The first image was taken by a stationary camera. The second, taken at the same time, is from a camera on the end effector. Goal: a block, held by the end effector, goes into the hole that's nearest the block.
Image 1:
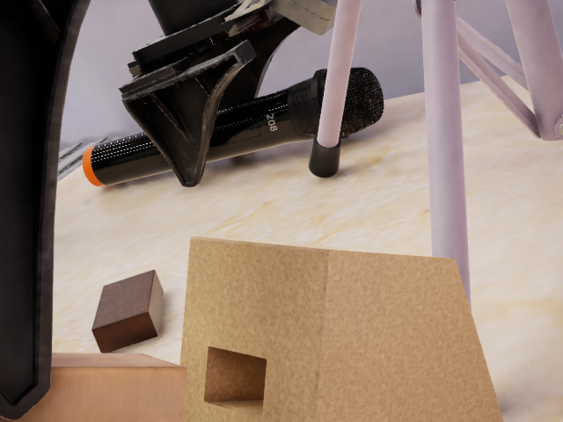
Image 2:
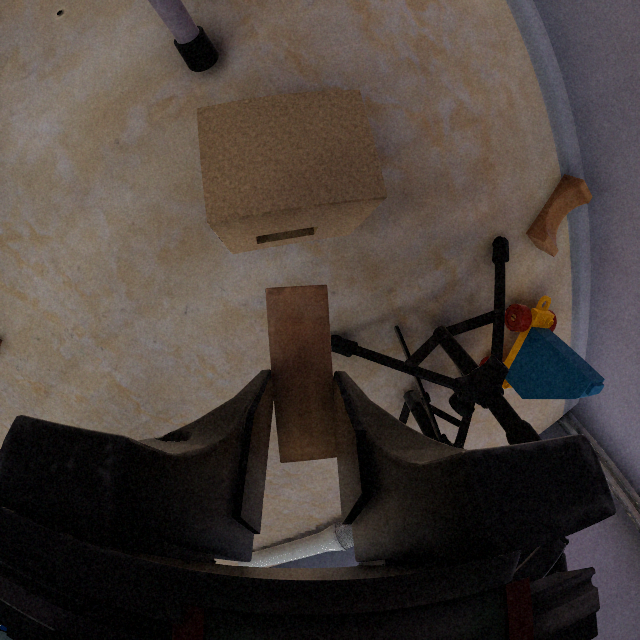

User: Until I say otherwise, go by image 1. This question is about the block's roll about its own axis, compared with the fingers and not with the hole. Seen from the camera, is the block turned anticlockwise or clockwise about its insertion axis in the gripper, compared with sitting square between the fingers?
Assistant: Clockwise

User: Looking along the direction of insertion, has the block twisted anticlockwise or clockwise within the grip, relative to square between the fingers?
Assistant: clockwise

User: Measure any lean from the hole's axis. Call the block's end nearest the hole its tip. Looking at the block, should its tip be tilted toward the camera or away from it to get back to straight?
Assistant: away

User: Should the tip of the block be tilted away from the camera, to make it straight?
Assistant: Yes

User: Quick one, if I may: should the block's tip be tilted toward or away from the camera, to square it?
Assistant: Away

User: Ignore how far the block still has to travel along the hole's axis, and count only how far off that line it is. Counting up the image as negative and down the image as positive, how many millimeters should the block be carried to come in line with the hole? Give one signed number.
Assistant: -2 mm

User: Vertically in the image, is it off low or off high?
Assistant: Low
